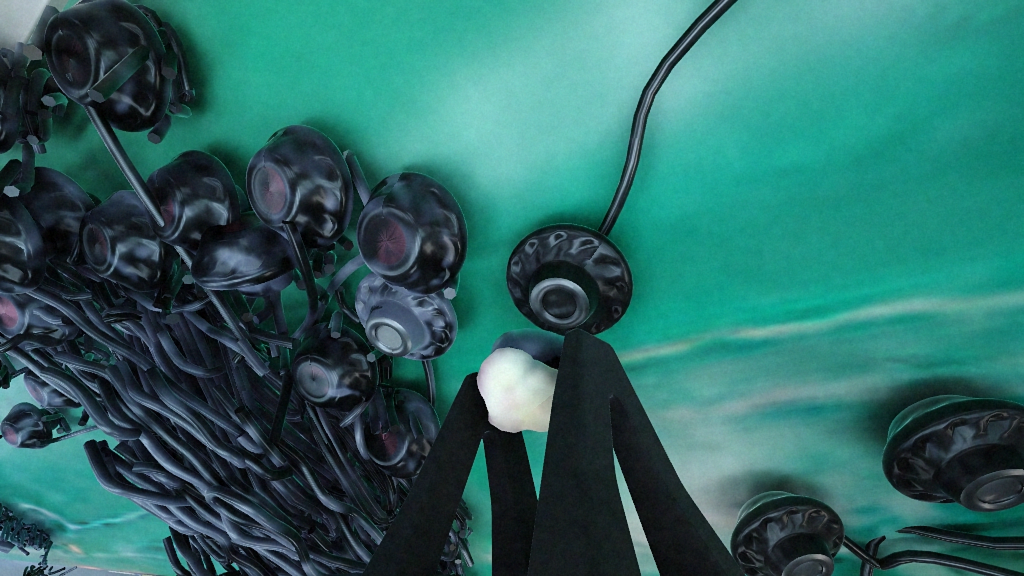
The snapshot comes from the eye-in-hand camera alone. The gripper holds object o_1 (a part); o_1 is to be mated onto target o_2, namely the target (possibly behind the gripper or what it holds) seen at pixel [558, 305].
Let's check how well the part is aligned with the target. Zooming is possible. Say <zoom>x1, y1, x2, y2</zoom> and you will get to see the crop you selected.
<zoom>450, 240, 660, 450</zoom>
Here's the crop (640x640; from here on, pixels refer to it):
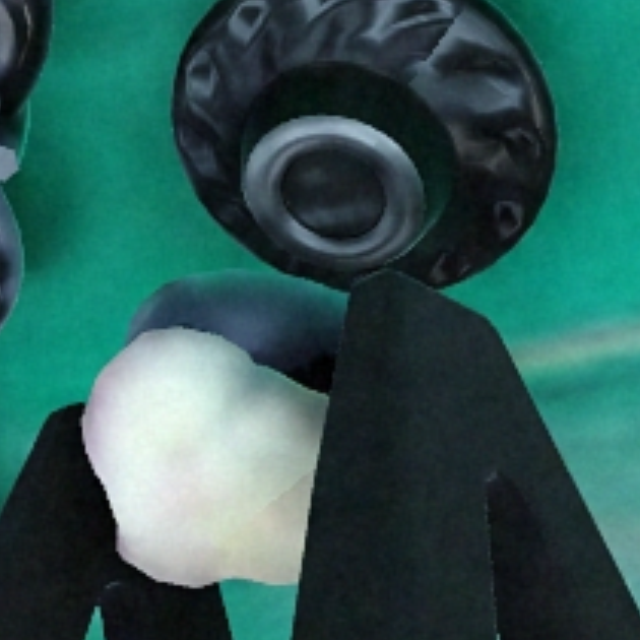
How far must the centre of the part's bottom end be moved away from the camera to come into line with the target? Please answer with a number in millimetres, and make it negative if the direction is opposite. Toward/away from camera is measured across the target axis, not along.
-2.1
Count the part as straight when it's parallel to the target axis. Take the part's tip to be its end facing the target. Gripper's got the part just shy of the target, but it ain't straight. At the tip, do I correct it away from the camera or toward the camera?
Away
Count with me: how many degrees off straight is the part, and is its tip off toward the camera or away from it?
11.5 degrees, toward the camera.
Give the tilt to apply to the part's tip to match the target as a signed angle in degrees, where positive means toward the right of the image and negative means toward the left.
+7.2°
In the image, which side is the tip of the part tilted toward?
Left
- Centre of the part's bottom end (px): (271, 366)
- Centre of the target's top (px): (331, 198)
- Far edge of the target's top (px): (304, 268)
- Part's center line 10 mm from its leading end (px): (248, 468)
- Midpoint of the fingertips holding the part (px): (253, 361)
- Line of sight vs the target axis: 35.5°
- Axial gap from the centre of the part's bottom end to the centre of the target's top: 22.9 mm
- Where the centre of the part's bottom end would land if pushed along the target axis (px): (330, 216)
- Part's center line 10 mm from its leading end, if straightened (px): (239, 448)
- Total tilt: 13.6°
